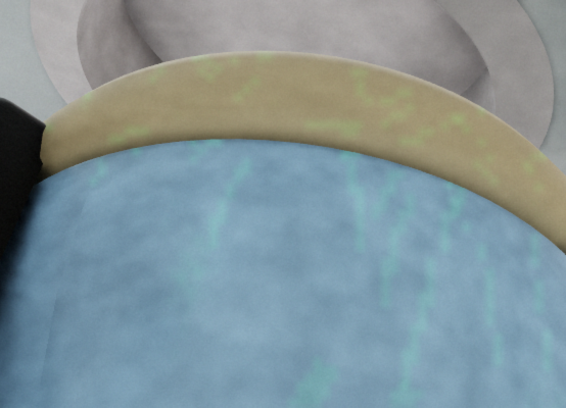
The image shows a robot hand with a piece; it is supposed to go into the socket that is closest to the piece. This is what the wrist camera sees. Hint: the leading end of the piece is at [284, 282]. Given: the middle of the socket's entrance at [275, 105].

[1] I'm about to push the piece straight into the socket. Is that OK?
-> No. Swing the piece's rear end 4° left and 16° to the far side, pivoting on its leading end. Move the piece 7.1 mm left and 17.9 mm to the far side. Then guide it straight in.
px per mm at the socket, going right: 6.2
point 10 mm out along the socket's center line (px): [261, 156]
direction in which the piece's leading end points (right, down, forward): [0.15, -0.71, 0.69]
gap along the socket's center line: 36.3 mm
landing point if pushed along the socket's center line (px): [341, 42]
